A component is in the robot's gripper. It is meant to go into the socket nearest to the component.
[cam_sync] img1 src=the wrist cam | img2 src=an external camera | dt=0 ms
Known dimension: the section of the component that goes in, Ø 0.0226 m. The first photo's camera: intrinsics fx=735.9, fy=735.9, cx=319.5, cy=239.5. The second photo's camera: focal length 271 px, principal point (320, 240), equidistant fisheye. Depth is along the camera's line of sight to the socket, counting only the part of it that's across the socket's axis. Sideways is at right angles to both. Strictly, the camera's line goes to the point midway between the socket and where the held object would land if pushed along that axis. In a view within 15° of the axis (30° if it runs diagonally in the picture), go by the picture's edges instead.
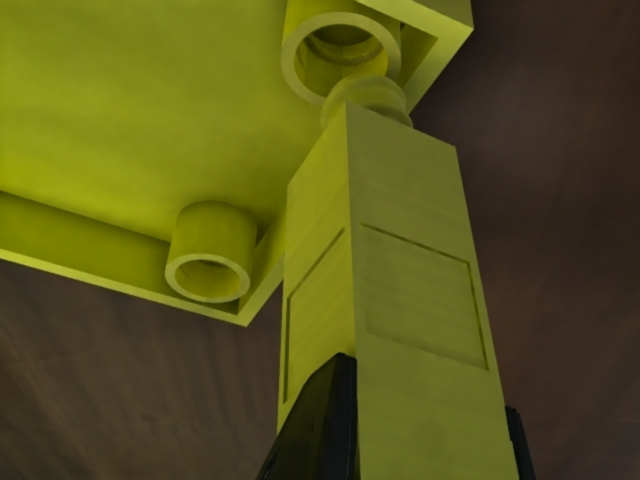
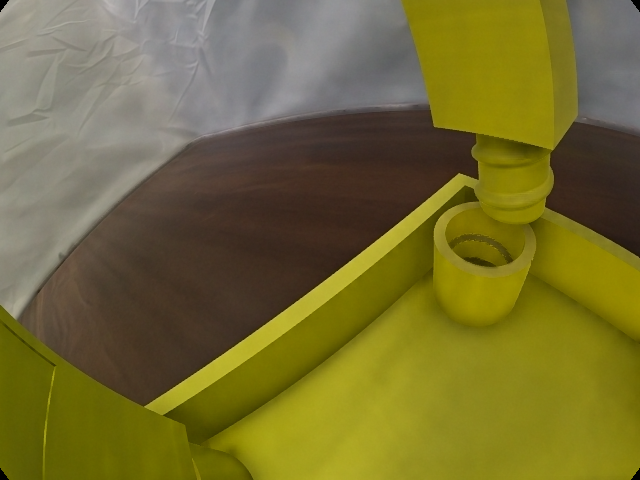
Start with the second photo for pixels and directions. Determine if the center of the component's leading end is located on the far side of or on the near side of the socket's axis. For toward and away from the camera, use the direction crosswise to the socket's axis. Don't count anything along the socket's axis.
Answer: Far side
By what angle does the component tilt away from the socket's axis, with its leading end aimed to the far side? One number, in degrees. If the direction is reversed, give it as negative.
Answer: -2
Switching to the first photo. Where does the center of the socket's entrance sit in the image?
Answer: (340, 63)
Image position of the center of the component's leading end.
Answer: (365, 102)
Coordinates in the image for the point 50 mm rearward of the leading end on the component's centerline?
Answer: (375, 241)
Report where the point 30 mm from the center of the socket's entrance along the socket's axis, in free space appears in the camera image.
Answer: (336, 143)
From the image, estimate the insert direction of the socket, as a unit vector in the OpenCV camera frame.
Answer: [0.05, -0.78, 0.62]
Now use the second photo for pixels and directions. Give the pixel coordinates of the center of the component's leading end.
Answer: (511, 203)
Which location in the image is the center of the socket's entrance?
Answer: (485, 234)
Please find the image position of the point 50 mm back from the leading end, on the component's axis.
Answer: (497, 18)
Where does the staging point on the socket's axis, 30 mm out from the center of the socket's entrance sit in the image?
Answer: (493, 136)
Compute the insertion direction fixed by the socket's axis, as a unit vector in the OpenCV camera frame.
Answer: [0.29, 0.72, 0.63]
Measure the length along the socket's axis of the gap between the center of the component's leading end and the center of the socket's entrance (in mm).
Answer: 7.0 mm
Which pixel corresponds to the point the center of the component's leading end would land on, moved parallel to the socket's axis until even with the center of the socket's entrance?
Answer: (508, 222)
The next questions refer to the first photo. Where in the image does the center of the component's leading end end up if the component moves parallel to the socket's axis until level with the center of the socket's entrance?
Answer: (365, 85)
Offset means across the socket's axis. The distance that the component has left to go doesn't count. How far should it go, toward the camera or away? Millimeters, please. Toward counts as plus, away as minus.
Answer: +7.2 mm
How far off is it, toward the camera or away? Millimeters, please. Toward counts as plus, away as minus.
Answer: -7.2 mm
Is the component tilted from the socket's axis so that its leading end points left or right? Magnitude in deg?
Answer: Left, 3°
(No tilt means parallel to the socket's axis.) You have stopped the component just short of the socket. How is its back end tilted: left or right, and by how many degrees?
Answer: Right, 3°
